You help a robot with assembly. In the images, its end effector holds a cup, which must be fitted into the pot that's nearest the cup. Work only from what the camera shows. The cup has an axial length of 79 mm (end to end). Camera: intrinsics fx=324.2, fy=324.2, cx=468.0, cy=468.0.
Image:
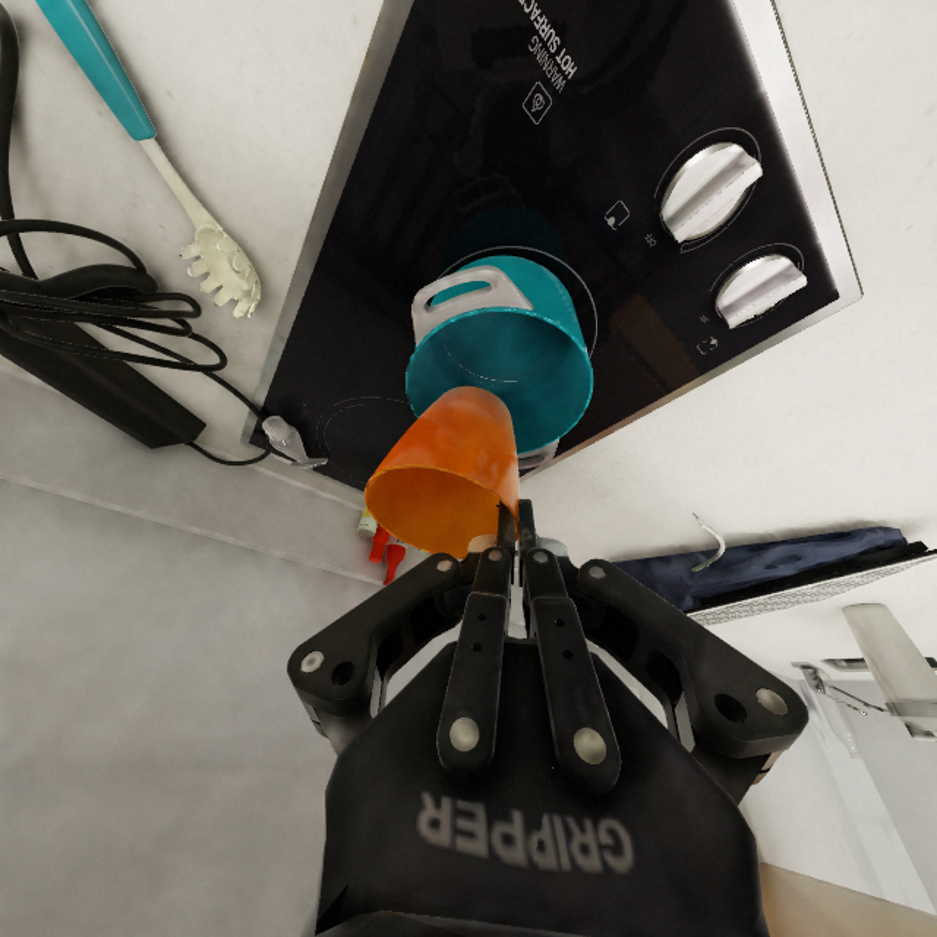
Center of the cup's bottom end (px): (472,418)
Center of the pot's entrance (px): (496,398)
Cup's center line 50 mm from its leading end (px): (453,476)
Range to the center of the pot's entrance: 20.7 cm
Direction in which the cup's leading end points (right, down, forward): [0.22, -0.73, 0.65]
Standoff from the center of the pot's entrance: 5.1 mm
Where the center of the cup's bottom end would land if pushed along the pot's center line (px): (473,413)
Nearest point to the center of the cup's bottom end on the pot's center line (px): (496,403)
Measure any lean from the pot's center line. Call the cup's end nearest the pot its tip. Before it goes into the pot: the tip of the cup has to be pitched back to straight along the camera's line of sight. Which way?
Toward the lens
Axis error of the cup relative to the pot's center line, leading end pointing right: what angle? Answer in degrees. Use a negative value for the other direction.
8
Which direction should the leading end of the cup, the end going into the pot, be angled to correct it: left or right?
left
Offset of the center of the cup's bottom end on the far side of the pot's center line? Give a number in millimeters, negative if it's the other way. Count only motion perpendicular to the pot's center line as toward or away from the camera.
14.1
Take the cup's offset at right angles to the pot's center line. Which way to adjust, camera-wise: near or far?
Near.
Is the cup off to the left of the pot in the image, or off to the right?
It's off to the left.
